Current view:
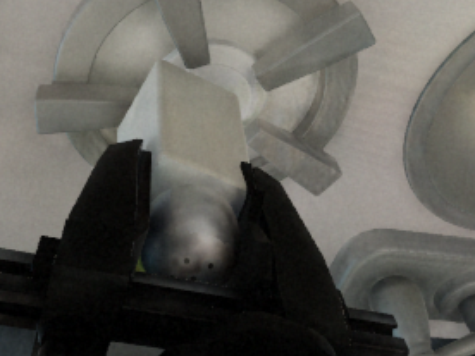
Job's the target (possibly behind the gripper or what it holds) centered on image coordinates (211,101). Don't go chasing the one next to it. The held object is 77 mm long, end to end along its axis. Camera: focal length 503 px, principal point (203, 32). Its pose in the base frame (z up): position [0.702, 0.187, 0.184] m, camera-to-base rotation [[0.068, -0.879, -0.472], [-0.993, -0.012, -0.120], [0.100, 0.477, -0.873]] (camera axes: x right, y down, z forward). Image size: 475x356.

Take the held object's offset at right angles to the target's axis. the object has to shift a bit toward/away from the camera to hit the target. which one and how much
away, 10.5 mm
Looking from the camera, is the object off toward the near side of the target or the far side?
Near side
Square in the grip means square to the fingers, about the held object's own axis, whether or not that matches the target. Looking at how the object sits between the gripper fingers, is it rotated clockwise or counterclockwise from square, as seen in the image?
Clockwise
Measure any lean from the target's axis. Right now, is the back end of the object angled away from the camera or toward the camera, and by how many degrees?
Toward the camera, 9 degrees
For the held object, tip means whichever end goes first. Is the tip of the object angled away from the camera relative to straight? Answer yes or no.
yes
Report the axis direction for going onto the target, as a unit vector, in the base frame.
[0.00, 0.00, -1.00]
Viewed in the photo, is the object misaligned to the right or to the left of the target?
Left
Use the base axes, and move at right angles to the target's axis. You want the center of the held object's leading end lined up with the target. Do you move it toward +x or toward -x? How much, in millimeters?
8.0 mm -x
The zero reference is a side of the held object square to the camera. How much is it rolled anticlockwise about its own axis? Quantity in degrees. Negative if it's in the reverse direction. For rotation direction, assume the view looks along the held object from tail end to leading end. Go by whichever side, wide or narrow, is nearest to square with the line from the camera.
-32
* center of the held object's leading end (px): (178, 114)
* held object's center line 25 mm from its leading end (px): (180, 150)
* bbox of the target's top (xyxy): [168, 65, 253, 135]
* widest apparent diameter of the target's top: 86 px
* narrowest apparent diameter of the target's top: 69 px
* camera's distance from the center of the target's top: 21.4 cm
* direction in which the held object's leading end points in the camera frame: [-0.08, -0.33, 0.94]
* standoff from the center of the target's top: 18.6 mm
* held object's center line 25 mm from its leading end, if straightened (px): (182, 160)
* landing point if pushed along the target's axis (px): (175, 86)
